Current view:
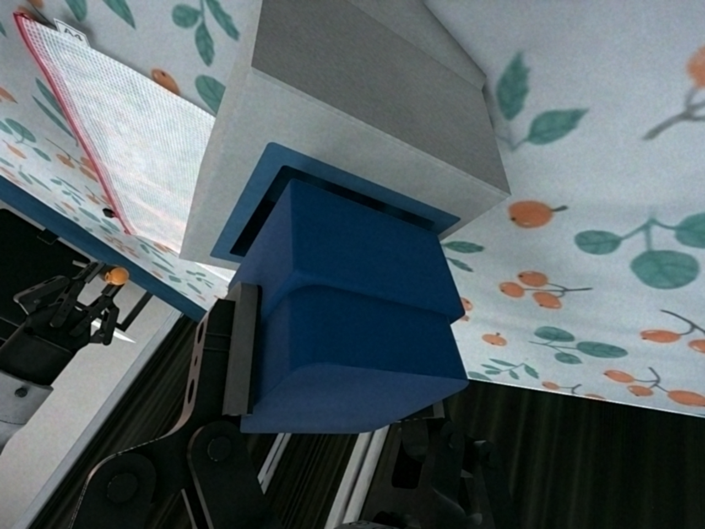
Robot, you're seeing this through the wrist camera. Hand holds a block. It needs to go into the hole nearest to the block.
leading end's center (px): (329,259)
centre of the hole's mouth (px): (326,238)
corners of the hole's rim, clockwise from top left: (283,163), (437,222), (352,282), (228,253)
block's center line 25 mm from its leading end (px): (336,312)
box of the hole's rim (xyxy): [228, 163, 437, 282]
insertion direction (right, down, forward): [-0.02, -0.88, 0.47]
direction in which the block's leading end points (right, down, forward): [-0.13, -0.79, 0.60]
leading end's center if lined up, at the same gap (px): (326,258)
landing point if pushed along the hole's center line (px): (329,239)
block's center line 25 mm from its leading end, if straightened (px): (329,317)

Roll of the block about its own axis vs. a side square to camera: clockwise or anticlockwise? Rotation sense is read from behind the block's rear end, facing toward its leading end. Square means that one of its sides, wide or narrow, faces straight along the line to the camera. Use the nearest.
clockwise

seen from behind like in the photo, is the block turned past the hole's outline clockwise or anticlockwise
clockwise

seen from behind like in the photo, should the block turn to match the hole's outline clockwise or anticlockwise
anticlockwise

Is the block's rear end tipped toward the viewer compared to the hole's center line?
yes

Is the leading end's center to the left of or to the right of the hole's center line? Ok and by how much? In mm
1.4 mm right

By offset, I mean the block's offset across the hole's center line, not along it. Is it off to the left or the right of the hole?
right
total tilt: 11°
